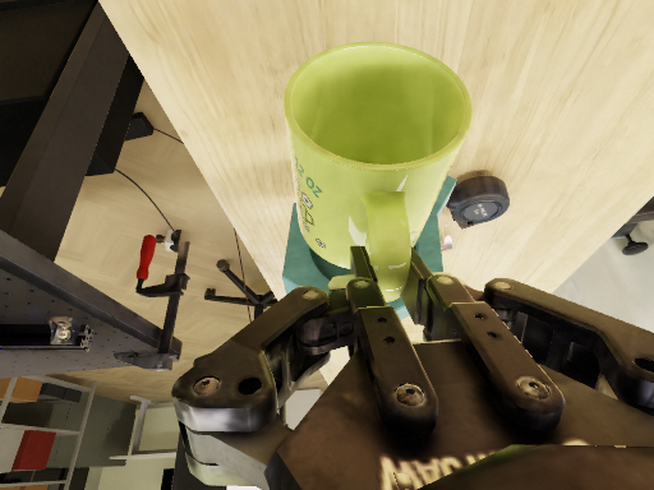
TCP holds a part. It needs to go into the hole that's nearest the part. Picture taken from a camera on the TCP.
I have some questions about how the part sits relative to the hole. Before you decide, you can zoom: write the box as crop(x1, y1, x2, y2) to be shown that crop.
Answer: crop(130, 10, 530, 410)
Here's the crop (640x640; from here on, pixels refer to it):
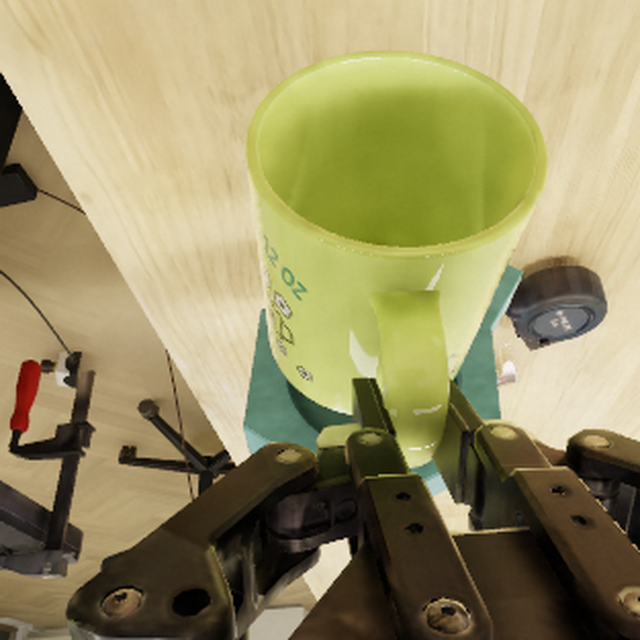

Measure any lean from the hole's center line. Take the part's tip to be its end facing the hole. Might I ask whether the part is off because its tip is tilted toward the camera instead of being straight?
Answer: No

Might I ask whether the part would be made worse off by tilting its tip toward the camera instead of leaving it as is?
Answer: No

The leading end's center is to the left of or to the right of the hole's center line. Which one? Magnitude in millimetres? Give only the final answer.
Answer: 6 mm left

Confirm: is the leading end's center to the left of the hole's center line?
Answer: Yes

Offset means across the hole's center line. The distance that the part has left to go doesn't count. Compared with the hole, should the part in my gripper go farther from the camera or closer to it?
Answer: It should go farther from the camera.
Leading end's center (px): [367, 328]
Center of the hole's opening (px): [373, 371]
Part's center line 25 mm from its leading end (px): [372, 292]
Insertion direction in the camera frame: [0.01, 0.52, 0.85]
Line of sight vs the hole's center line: 33°
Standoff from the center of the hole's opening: 48 mm
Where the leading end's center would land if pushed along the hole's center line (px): [360, 385]
